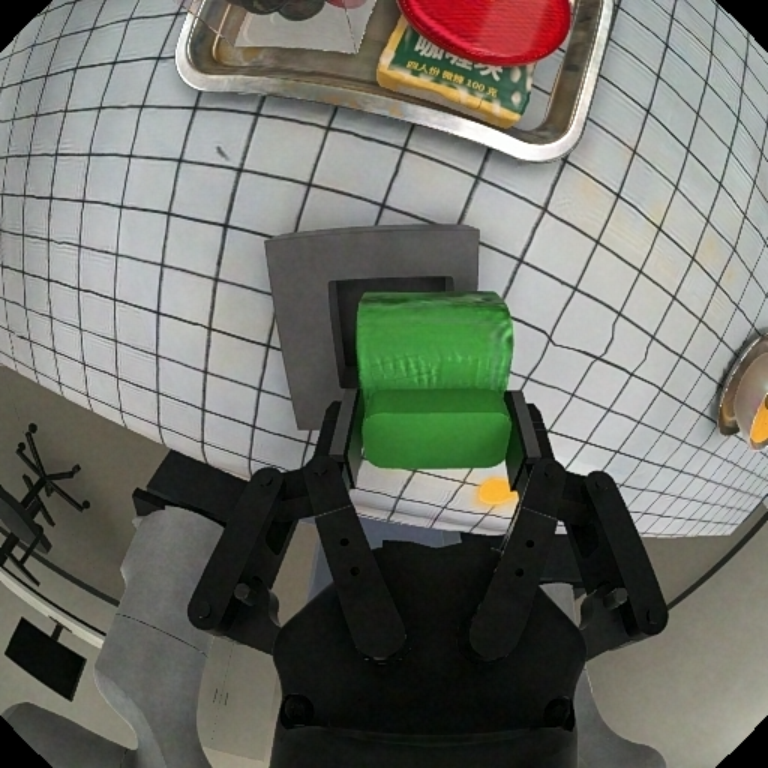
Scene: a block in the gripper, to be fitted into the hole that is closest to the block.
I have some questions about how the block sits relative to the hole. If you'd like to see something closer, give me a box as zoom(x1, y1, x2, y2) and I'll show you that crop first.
zoom(300, 220, 590, 510)
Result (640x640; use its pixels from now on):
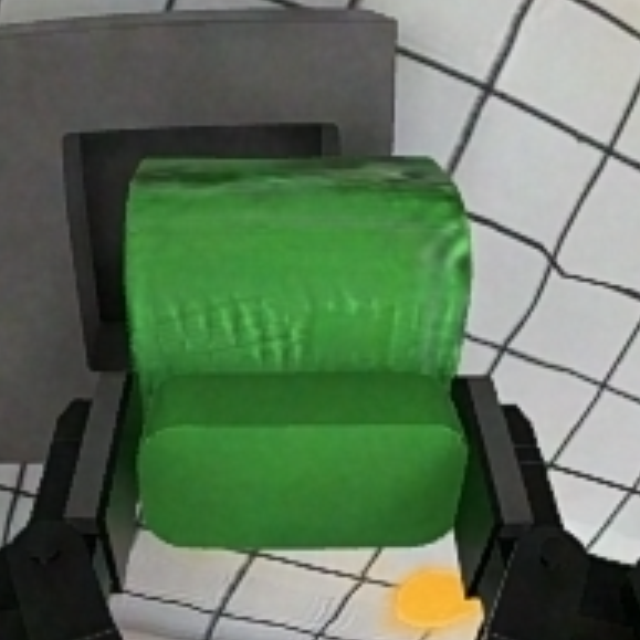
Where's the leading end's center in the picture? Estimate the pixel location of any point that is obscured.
(287, 288)
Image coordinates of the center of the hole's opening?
(204, 254)
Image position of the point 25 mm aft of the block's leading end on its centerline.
(291, 338)
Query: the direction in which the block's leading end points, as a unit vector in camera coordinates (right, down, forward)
[0.08, -0.49, 0.87]
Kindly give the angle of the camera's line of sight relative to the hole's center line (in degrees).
22
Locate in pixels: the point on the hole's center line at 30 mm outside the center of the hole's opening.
(206, 306)
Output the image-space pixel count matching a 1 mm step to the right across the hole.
3.9
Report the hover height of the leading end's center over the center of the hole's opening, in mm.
23.3
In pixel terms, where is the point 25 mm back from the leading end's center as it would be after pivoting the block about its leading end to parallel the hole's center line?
(300, 340)
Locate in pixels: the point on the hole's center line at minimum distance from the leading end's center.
(205, 293)
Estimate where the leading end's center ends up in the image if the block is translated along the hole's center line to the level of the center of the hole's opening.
(277, 250)
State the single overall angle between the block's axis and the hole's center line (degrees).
4
